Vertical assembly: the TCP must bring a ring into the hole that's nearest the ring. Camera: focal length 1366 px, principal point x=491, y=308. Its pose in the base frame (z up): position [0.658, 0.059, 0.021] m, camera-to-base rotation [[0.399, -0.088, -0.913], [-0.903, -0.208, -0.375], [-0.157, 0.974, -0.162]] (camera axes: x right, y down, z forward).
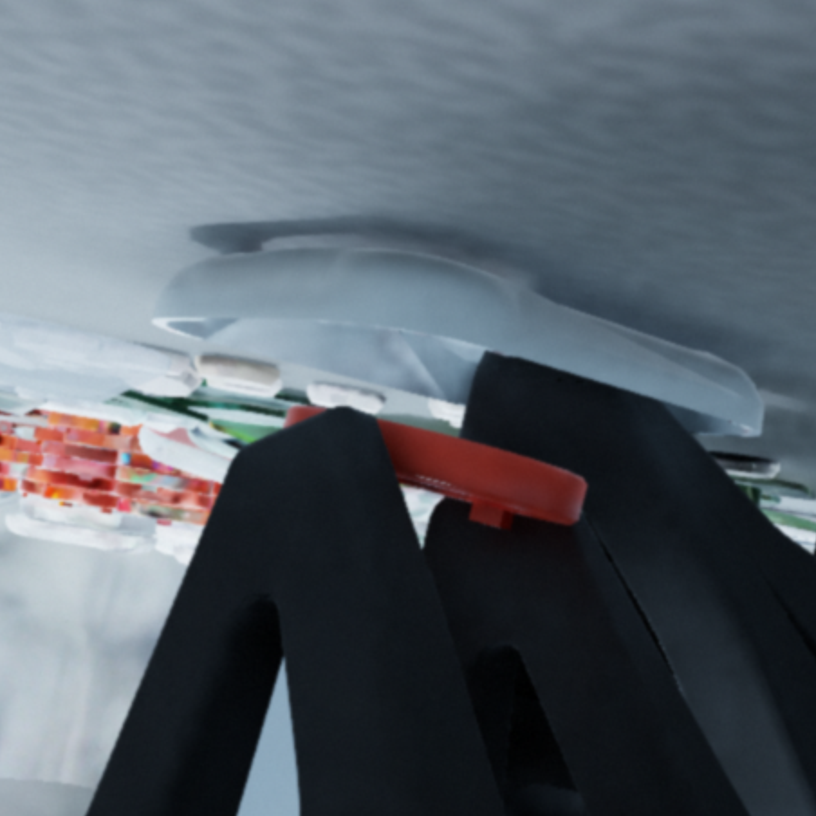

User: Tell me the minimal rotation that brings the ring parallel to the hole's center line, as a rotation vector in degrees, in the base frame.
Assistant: [5, 2, 0]
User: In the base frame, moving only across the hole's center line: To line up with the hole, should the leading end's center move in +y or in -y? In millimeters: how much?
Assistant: 4 mm -y
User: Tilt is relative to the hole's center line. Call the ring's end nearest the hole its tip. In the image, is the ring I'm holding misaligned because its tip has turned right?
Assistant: Yes
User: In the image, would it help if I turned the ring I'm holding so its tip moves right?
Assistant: No
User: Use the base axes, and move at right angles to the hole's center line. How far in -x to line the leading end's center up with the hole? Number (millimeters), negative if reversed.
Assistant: +3
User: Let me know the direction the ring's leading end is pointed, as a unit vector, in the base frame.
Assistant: [0.04, -0.09, -0.99]
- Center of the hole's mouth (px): x=473, y=377
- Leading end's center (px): x=435, y=441
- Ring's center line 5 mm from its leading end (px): x=420, y=498
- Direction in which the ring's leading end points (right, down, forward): [0.26, -0.95, 0.16]
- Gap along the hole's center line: 6 mm
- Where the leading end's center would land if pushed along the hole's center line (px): x=447, y=368
